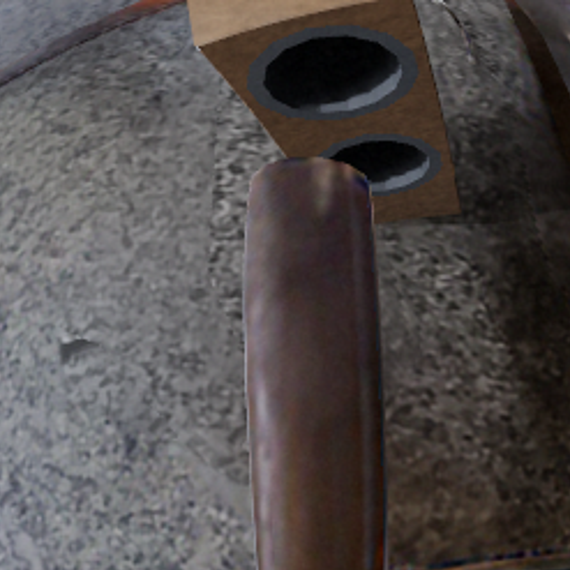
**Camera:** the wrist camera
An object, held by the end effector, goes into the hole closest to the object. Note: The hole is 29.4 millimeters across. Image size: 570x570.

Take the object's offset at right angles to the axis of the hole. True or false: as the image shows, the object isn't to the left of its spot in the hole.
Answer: False
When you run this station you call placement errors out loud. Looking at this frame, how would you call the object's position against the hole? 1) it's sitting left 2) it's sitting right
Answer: 1
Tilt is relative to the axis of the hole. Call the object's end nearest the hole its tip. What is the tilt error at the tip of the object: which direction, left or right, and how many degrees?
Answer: Right, 6°
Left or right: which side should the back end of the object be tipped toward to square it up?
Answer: Right
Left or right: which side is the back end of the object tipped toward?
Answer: Left
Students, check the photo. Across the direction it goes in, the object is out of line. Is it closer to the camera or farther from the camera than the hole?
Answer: Farther
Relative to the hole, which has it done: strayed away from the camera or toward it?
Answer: away
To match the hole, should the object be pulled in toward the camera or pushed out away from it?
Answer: Pulled in
